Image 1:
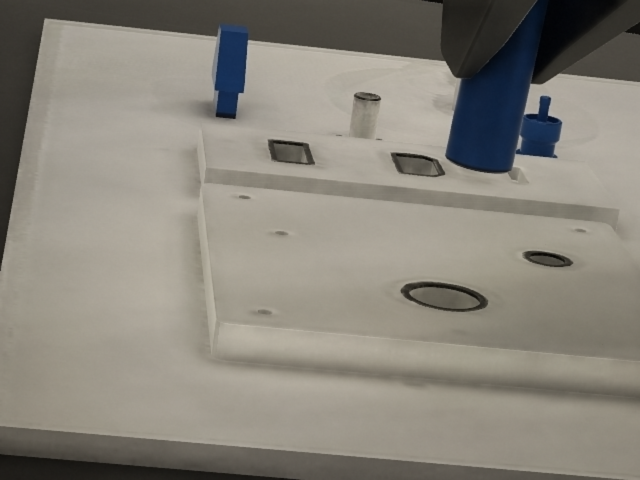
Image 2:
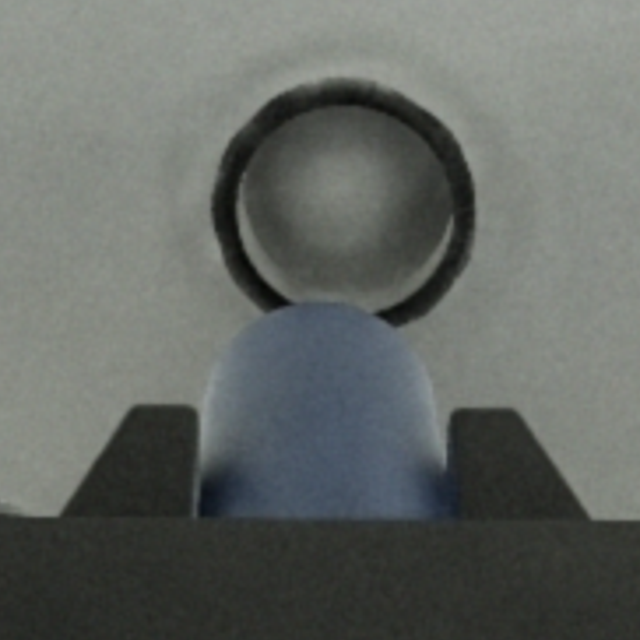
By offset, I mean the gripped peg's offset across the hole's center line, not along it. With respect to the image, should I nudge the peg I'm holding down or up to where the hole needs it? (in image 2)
up

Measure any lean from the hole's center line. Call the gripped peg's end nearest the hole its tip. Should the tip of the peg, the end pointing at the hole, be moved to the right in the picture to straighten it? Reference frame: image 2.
Yes
